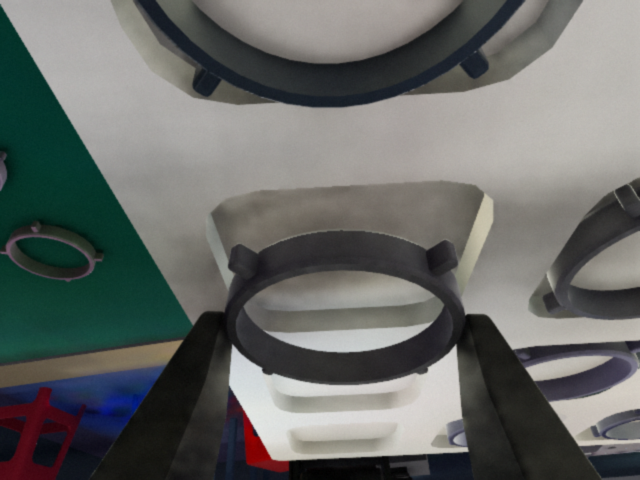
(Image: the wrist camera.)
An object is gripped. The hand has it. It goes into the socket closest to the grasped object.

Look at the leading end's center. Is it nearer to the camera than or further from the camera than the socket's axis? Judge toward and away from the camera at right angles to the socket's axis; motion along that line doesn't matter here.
Further
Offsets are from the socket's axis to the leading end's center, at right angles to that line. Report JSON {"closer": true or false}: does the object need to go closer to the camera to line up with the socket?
{"closer": true}
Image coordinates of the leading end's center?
[342, 303]
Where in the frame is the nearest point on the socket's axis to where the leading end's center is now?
[350, 296]
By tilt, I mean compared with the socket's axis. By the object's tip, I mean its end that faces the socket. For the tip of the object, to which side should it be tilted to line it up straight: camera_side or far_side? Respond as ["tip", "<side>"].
["tip", "camera_side"]
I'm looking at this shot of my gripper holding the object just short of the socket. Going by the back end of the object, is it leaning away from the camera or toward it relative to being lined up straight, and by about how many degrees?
Toward the camera, 4°
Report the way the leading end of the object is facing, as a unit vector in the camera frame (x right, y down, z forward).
[0.02, -0.75, 0.67]
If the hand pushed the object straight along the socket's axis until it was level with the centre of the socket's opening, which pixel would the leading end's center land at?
[341, 281]
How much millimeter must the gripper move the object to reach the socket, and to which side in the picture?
1.7 mm to the right
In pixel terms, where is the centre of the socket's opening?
[348, 273]
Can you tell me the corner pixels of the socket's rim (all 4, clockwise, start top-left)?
[188, 192], [512, 174], [450, 324], [244, 335]
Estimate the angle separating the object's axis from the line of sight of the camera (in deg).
56
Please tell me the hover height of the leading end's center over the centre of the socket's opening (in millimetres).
5.5
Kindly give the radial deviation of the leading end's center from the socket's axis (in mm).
3.3
